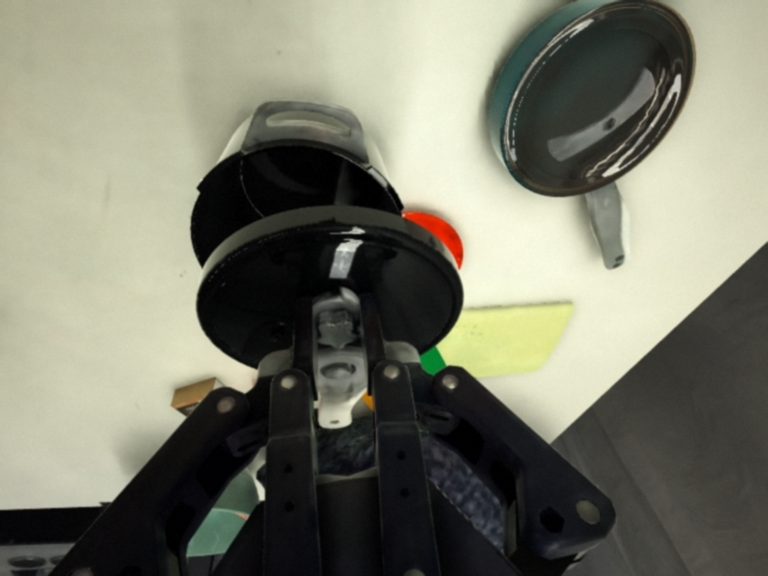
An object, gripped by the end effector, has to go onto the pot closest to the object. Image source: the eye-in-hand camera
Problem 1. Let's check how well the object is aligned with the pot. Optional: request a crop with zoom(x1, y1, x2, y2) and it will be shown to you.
zoom(180, 0, 620, 440)
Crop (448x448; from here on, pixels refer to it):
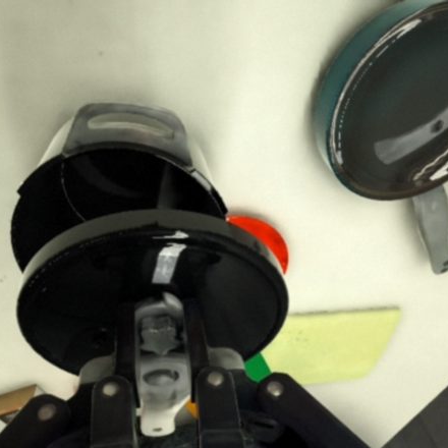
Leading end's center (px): (158, 308)
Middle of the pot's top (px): (125, 252)
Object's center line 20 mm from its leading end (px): (160, 343)
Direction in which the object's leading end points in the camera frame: [-0.11, -0.78, 0.62]
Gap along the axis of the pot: 36.7 mm
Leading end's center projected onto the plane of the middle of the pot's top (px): (156, 261)
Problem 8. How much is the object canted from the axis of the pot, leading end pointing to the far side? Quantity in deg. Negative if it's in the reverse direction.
-9
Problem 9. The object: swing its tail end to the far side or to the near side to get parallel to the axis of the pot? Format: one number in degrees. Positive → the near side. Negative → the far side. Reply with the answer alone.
9
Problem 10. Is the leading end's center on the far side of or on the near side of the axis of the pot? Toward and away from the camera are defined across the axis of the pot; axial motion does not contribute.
Far side
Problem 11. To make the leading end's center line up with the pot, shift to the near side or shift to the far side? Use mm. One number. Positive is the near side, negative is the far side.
5.7
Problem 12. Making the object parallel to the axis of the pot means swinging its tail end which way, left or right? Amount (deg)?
0 deg
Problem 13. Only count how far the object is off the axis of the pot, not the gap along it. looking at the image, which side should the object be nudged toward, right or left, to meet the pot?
left
